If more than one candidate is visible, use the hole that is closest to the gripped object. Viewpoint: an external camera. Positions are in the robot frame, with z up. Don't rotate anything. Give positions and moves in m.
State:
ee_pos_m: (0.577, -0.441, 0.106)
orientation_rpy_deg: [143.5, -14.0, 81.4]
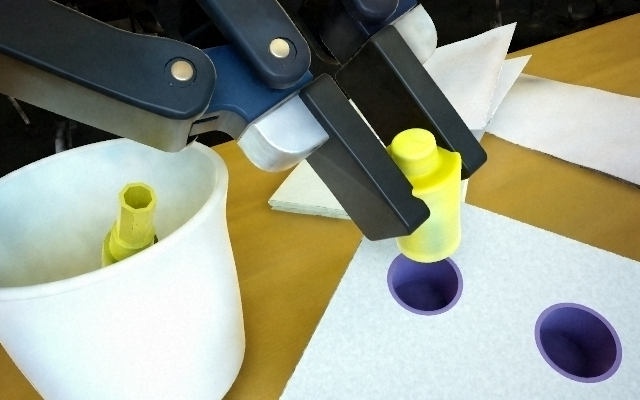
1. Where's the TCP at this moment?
(0.577, -0.441, 0.106)
